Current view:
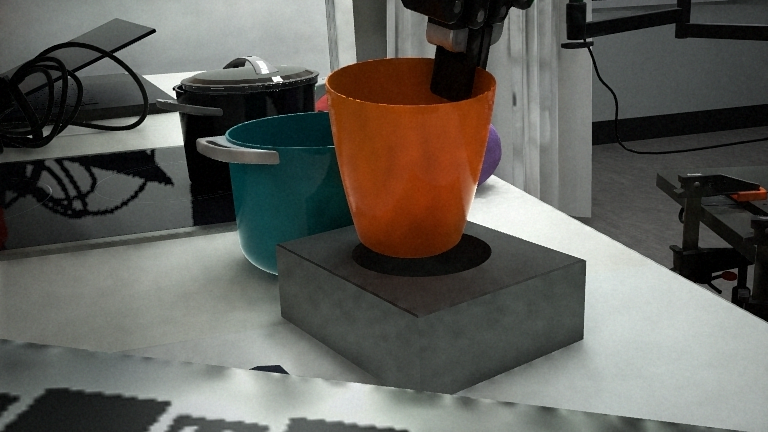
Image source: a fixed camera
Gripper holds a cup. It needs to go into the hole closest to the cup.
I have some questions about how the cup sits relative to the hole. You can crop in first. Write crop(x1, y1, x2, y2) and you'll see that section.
crop(260, 20, 610, 370)
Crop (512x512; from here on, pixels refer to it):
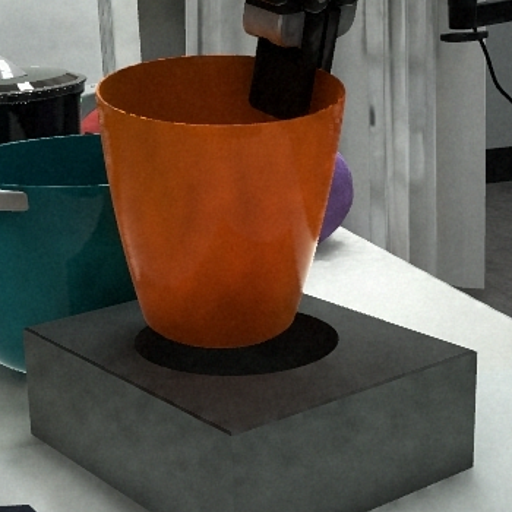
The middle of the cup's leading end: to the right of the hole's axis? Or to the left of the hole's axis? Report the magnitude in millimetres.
5 mm left
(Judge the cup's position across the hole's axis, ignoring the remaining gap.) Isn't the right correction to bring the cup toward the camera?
Yes
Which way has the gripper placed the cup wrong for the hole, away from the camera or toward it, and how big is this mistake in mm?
Away from the camera, 13 mm.
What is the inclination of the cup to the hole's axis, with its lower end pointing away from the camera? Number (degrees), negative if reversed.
9
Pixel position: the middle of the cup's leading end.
(219, 313)
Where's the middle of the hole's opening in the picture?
(236, 338)
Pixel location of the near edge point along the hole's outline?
(237, 375)
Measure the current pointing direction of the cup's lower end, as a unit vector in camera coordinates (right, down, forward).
[0.01, 0.90, 0.44]
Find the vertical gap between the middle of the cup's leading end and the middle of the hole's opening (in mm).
4
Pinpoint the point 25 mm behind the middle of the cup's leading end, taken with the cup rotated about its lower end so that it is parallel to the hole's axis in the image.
(216, 241)
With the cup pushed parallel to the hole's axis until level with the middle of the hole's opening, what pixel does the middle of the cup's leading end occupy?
(219, 325)
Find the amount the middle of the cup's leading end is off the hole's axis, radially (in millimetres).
14
